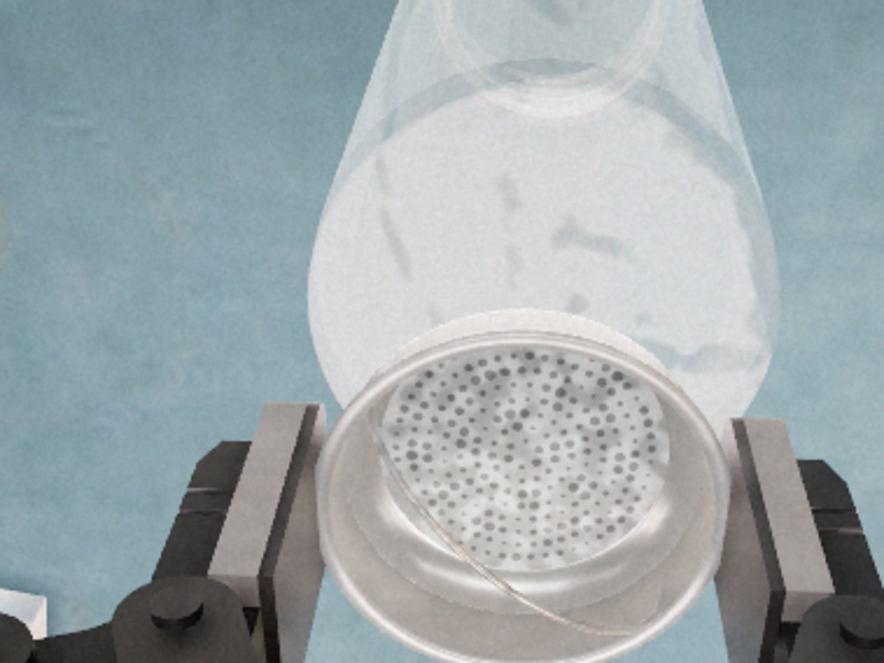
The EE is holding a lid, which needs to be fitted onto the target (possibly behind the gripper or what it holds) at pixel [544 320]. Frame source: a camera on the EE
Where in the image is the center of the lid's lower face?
(524, 453)
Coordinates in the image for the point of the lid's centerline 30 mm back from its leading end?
(521, 597)
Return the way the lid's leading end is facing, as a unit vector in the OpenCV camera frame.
[-0.01, -0.57, 0.82]
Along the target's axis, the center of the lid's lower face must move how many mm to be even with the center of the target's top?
20.0 mm
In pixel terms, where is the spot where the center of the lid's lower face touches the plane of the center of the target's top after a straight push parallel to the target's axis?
(527, 376)
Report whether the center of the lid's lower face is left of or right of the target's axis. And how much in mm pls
Left, 2.1 mm
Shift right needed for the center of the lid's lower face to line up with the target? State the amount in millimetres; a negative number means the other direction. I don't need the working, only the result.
2.1
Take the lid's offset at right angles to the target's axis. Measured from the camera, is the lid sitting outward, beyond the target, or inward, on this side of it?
Outward
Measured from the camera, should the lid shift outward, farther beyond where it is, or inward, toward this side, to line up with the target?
Inward
